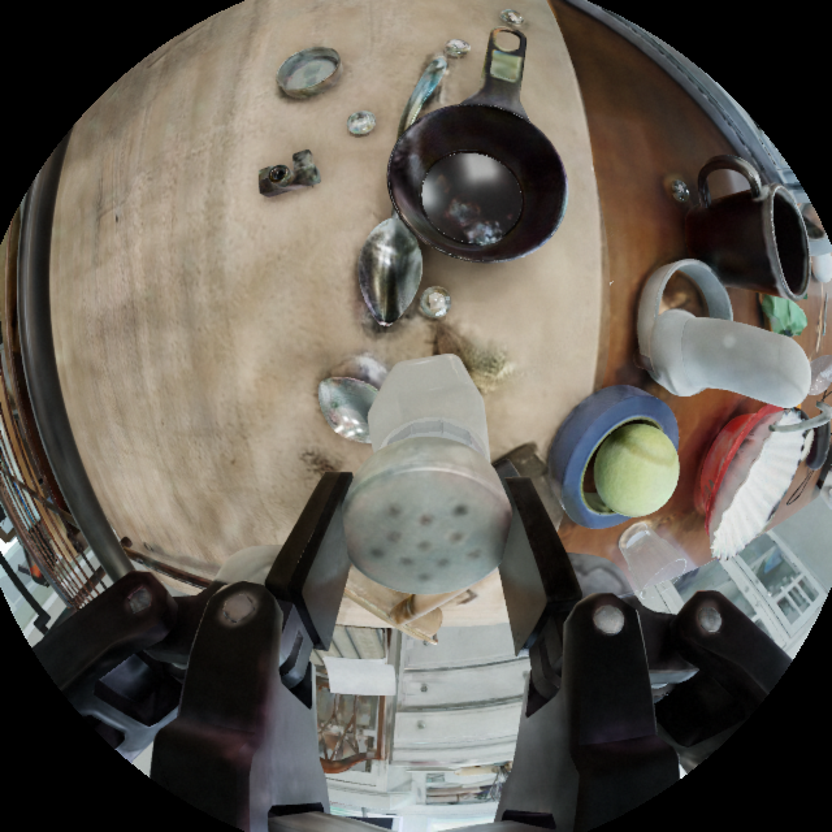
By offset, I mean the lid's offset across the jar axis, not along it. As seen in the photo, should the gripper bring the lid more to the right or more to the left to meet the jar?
It should bring it more to the right.
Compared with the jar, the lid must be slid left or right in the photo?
Right
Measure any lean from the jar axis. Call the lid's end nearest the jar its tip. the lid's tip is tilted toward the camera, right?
no
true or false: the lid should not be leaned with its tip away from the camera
true
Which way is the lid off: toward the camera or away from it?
Toward the camera, 2.8 mm.
